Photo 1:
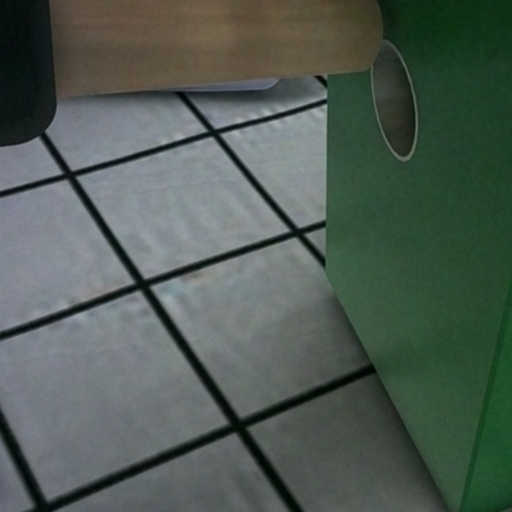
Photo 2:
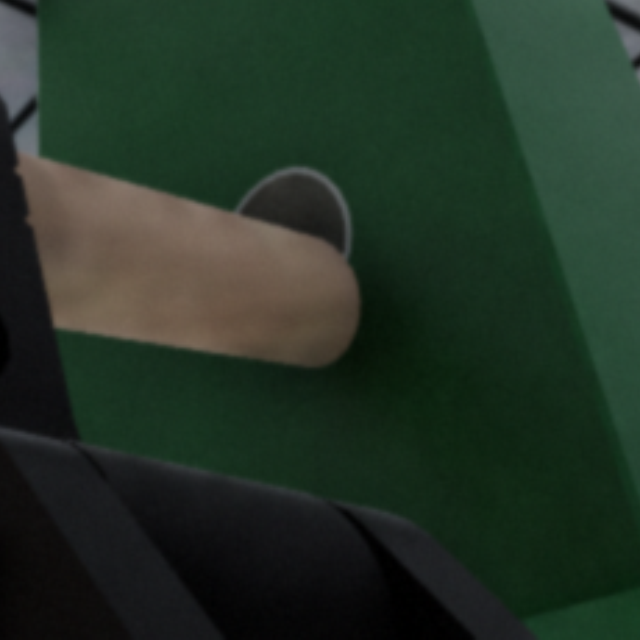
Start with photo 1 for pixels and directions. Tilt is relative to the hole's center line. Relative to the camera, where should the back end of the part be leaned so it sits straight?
Away from the camera

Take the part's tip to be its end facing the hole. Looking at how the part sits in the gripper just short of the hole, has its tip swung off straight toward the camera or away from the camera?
Its tip has swung 11.7° away from the camera.

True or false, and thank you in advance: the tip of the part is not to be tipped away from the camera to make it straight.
True

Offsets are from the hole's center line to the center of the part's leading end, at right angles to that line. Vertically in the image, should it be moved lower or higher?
Lower

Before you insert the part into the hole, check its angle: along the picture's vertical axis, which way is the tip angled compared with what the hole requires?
Down

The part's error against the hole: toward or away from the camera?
Toward
